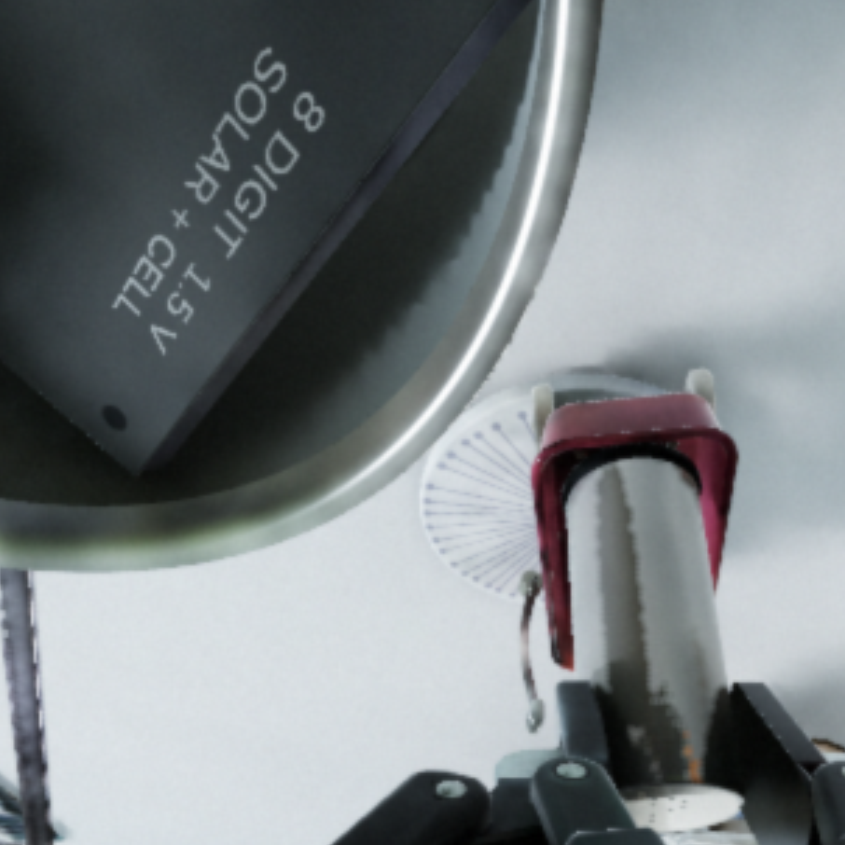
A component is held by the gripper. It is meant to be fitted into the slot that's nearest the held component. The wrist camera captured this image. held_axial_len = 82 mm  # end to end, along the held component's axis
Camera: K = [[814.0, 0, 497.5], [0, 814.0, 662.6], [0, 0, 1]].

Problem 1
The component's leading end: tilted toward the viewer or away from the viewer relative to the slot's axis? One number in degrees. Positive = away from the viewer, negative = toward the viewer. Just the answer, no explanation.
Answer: -4.5

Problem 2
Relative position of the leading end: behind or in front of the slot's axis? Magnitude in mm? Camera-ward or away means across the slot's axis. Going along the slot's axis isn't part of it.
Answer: 35 mm in front
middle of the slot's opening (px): (631, 574)
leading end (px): (630, 490)
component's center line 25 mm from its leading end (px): (639, 573)
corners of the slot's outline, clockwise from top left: (537, 452), (733, 435), (698, 662), (560, 669)
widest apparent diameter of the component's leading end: 140 px
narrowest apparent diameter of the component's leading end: 90 px
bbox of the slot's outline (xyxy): [537, 435, 733, 669]
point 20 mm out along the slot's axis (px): (636, 631)
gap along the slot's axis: 2 mm
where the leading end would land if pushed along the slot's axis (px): (629, 485)
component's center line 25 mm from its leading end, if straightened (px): (638, 568)
